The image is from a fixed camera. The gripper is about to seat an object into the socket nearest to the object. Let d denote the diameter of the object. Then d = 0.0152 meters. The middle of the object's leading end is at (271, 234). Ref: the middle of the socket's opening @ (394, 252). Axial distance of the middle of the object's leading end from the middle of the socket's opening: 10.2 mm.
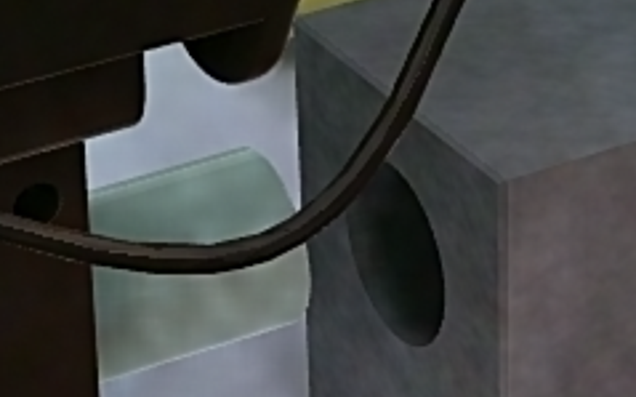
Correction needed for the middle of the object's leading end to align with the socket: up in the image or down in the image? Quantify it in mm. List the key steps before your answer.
Leading end at (271, 234), socket at (394, 252)
Gap along the axis ≈ 10.2 mm
Pushed straight in, it lands at (378, 201)
Its miss has a component of 52.9 px up in the image
Scale that way ≈ 11.85 px/mm
Offset = 52.9 / 11.85 = 4.5 mm
So: 4.5 mm down

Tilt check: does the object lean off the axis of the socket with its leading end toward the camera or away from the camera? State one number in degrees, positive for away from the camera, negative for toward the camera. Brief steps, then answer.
If it were straight, the object would be seen about 67° from end-on
It's seen about 70° from end-on
Its back end leans 70 - 67 = 3° away from the camera, so its leading end points toward the camera
So: -3
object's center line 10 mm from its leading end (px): (161, 267)
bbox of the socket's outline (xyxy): [346, 156, 444, 346]
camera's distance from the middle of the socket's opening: 26.7 cm
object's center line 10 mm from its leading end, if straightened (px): (163, 266)
